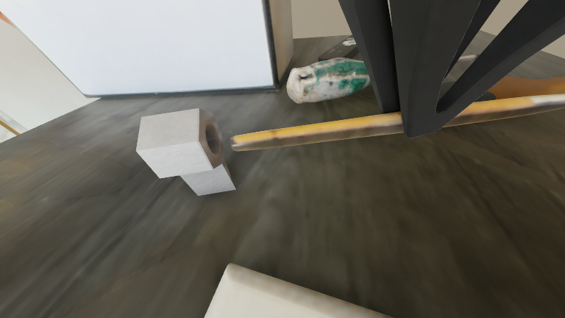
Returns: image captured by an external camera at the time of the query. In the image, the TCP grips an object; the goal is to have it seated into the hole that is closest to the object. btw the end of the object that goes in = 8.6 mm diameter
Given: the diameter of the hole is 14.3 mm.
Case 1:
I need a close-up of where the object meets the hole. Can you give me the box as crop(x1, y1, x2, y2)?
crop(190, 90, 300, 200)
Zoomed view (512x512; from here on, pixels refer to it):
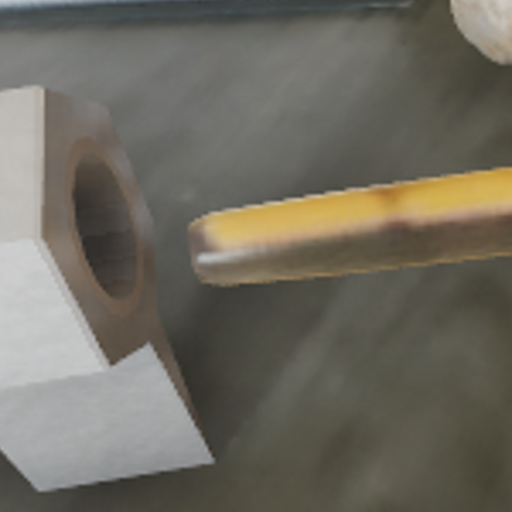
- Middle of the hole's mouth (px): x=108, y=228
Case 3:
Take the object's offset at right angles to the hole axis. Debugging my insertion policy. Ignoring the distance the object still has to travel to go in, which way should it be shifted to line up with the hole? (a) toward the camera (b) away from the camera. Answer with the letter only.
a
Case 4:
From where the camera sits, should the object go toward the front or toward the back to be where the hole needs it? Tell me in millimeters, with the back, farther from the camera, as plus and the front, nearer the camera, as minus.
-5.6 mm
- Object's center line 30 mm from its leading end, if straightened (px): x=478, y=206
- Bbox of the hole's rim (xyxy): [72, 153, 137, 301]
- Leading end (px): x=197, y=251
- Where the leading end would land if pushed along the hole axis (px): x=135, y=261
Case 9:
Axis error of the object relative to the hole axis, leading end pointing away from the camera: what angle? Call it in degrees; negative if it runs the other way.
-1
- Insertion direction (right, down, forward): [-0.99, 0.16, -0.02]
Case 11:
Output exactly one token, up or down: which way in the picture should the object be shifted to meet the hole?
up
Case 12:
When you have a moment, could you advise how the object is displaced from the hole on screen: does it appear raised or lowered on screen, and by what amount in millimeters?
Lowered, 3.7 mm
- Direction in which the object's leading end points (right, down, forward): [-0.99, 0.13, -0.05]
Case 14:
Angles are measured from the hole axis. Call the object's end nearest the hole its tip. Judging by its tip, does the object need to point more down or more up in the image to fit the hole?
down
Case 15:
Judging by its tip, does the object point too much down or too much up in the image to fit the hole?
up
